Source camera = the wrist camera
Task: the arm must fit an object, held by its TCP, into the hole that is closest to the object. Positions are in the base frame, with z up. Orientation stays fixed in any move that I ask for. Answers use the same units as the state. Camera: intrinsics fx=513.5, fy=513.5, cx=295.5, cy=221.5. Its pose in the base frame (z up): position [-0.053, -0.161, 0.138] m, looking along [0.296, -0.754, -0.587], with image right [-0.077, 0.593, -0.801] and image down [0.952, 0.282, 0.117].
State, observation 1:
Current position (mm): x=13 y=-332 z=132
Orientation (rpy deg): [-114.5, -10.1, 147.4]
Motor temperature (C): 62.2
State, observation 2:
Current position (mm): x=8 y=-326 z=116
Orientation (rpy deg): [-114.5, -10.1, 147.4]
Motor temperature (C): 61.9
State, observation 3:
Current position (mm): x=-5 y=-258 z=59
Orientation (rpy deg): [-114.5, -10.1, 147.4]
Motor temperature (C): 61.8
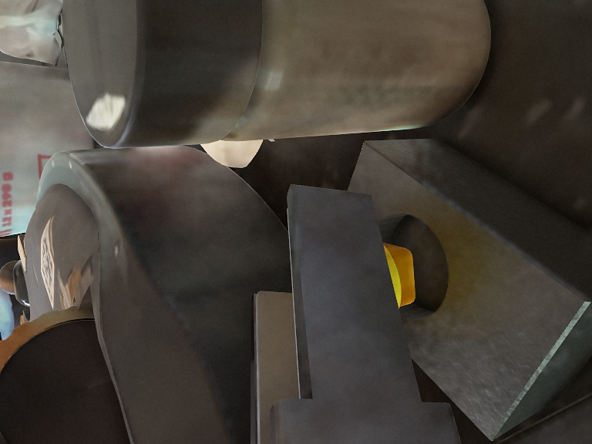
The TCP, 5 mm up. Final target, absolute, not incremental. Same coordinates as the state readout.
x=-5 y=-258 z=64
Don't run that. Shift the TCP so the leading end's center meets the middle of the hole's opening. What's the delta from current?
x=-1 y=0 z=-2
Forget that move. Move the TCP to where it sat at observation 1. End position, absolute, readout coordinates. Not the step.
x=13 y=-332 z=132
